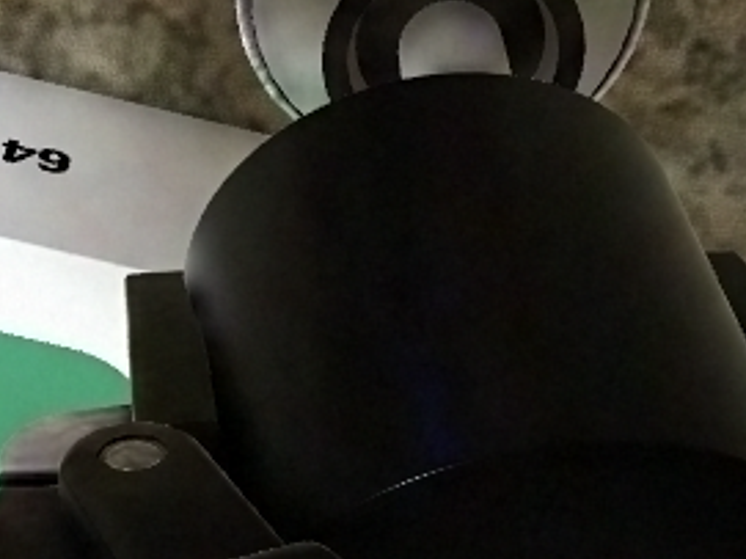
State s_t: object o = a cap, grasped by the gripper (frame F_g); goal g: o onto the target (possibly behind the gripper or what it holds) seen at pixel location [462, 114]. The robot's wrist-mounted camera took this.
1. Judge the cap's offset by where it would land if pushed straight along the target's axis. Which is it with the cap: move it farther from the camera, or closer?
Move it closer to the camera, 10.1 mm.
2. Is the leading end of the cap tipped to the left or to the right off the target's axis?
Left
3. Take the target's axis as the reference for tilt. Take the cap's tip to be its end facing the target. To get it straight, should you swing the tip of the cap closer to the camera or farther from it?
farther
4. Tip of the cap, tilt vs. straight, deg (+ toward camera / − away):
10°
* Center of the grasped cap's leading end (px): [428, 273]
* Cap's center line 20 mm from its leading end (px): [467, 415]
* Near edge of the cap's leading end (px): [401, 77]
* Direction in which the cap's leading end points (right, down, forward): [-0.05, -0.66, 0.75]
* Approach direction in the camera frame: [0.09, -0.53, 0.84]
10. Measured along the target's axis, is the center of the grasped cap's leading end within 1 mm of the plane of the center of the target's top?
No
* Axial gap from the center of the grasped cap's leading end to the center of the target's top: 14.4 mm
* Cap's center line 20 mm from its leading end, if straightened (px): [441, 391]
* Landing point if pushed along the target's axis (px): [419, 202]
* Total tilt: 12°
